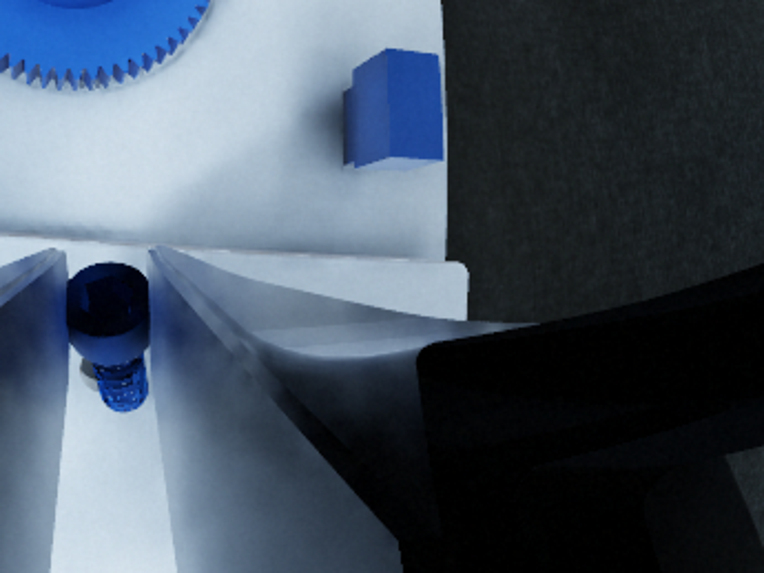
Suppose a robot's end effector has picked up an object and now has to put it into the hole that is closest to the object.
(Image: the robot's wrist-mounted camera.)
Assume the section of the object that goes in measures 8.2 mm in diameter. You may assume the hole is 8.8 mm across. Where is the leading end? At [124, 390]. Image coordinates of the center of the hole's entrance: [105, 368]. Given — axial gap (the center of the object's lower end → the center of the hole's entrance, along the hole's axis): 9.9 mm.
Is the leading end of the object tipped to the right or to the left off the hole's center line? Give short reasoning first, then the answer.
Leading end at [124, 390]
20 mm back along its center line: [112, 329]
If it were straight, that would be at [139, 416]
The difference has a component of 23.6 px to the left
At about 6.97 px/mm, that's 23.6 / 6.97 = 3.4 mm
Its back end leans asin(3.4 / 20) = 10° that way, so its leading end points to the right
Final answer: Right
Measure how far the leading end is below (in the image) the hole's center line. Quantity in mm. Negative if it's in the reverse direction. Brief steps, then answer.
Leading end at [124, 390], hole at [105, 368]
Gap along the axis ≈ 9.9 mm
Pushed straight in, it lands at [118, 381]
Its miss has a component of 12.6 px toward the bottom of the picture
Scale that way ≈ 5.34 px/mm
Offset = 12.6 / 5.34 = 2.4 mm
Final answer: 2.4
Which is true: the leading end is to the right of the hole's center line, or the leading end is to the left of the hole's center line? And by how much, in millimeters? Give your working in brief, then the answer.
Leading end at [124, 390], hole at [105, 368]
Gap along the axis ≈ 9.9 mm
Pushed straight in, it lands at [118, 381]
Its miss has a component of 13.1 px to the right
Scale that way ≈ 5.48 px/mm
Offset = 13.1 / 5.48 = 2.4 mm
Final answer: Right, 2.4 mm
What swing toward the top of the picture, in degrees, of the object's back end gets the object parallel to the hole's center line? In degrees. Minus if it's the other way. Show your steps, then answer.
Leading end at [124, 390]
20 mm back along its center line: [112, 329]
If it were straight, that would be at [139, 416]
The difference has a component of 82.4 px toward the top of the picture
At about 6.81 px/mm, that's 82.4 / 6.81 = 12.1 mm
Its back end leans asin(12.1 / 20) = 37° that way, so its leading end points toward the bottom of the picture
Final answer: -37
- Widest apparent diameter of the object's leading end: 49 px
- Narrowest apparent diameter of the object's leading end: 42 px
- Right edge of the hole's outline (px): [130, 368]
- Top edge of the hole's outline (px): [105, 344]
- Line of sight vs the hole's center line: 10°
